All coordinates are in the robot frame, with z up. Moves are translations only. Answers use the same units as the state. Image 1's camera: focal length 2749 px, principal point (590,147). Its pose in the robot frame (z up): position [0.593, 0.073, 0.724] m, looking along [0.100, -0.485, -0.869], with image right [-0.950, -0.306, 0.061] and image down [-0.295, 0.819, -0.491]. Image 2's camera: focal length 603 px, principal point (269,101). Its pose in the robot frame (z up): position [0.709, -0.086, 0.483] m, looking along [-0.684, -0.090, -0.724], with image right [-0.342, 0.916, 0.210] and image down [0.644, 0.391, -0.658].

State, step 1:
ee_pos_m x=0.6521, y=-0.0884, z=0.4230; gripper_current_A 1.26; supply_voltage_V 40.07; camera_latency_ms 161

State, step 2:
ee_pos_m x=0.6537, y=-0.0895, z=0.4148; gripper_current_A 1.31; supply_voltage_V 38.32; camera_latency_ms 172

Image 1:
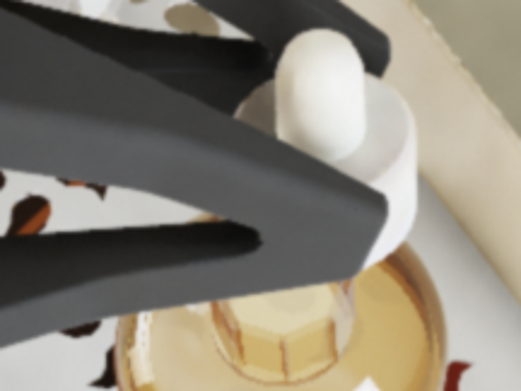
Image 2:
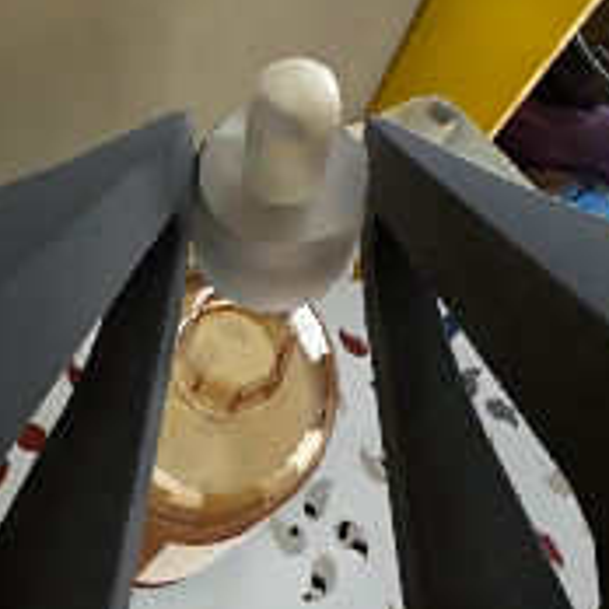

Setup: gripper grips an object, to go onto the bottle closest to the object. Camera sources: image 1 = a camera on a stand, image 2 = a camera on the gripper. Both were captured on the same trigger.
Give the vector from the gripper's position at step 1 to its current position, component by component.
x=0.0016, y=-0.0011, z=-0.0082
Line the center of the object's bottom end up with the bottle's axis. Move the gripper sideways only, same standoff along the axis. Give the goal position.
x=0.6599, y=-0.0877, z=0.4148
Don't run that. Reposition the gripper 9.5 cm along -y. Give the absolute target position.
x=0.6537, y=-0.1845, z=0.4148
